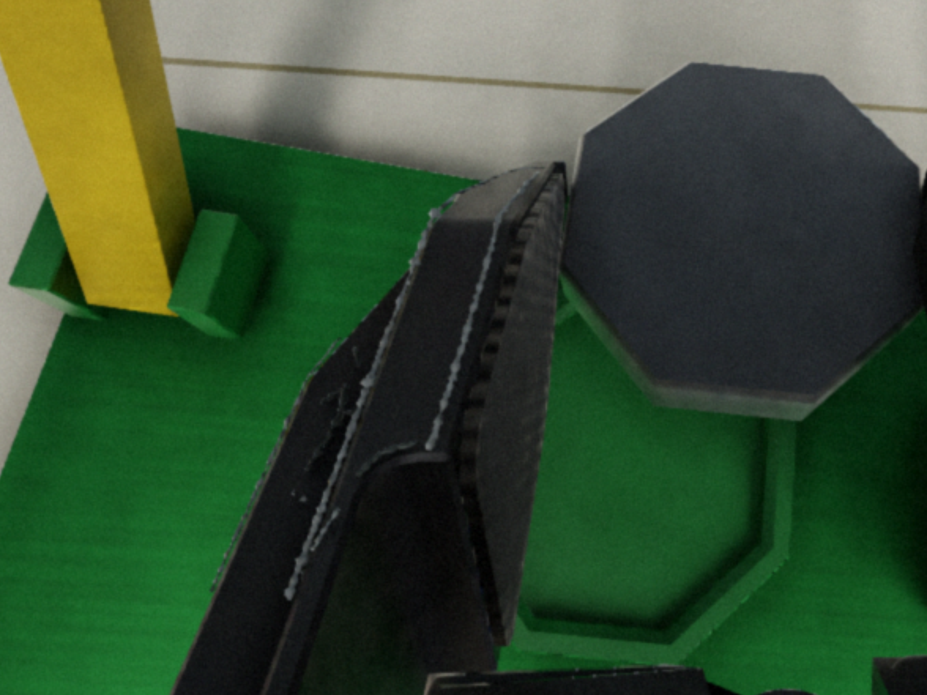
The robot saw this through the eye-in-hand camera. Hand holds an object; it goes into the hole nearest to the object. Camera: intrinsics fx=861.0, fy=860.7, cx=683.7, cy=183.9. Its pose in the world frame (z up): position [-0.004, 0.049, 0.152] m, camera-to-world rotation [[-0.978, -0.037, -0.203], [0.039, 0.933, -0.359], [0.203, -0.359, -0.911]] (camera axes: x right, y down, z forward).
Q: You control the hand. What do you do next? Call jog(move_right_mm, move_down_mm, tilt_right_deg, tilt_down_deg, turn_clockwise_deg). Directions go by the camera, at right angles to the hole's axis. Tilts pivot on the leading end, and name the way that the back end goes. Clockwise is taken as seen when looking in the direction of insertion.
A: jog(-11.1, 25.2, 9, 4, 0)

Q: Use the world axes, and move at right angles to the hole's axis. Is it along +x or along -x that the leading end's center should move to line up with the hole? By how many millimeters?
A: 12 mm +x

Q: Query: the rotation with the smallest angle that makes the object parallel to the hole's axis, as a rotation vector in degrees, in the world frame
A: [-5, -9, 0]

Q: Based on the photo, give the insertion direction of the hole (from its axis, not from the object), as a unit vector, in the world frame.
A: [0.00, 0.00, -1.00]
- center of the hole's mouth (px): (622, 459)
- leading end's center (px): (738, 249)
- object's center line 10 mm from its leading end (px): (745, 220)
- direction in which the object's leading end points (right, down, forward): [-0.04, 0.44, 0.90]

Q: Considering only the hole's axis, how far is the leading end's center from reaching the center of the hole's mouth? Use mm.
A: Hard to tell from nearly end-on: roughly 26 to 41 mm. A look from the side would settle it.
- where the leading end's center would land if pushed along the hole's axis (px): (693, 299)
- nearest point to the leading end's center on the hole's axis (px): (654, 443)
